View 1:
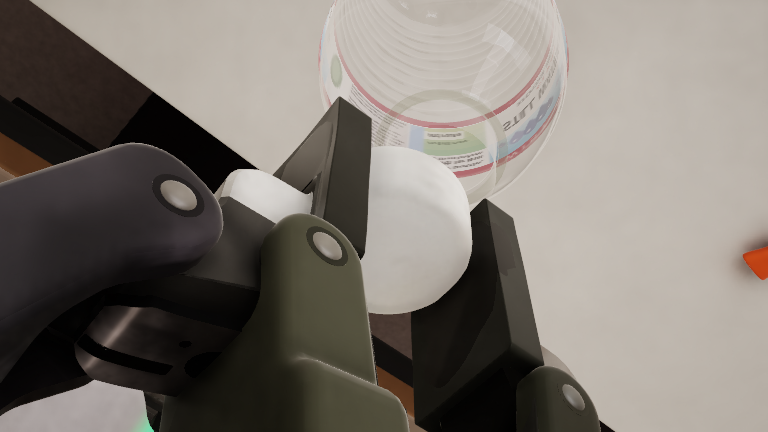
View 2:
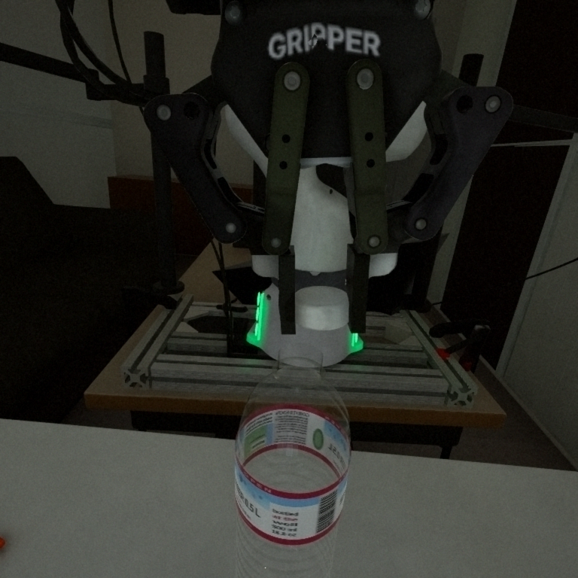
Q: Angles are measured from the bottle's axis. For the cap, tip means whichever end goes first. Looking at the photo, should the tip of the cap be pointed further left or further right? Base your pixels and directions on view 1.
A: It should be pointed further right.

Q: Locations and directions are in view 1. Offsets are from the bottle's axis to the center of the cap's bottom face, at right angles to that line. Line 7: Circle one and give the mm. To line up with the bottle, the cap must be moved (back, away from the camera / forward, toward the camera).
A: Back, away from the camera, 2 mm

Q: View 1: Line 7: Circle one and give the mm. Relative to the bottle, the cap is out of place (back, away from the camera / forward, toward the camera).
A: Forward, toward the camera, 2 mm

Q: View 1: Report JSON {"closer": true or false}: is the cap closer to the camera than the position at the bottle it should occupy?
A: {"closer": true}

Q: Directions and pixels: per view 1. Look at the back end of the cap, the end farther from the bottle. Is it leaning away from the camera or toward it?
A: Away

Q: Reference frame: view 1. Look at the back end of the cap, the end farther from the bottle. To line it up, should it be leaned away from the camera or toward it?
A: Toward it

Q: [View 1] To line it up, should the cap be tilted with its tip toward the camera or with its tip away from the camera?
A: Tilt it 2° with its tip away from the camera.

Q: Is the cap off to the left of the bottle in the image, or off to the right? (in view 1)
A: It's off to the left.

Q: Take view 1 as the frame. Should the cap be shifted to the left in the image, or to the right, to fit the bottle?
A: It should be shifted to the right.

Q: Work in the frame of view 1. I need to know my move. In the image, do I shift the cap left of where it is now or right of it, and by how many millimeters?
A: Right of it, 9 mm
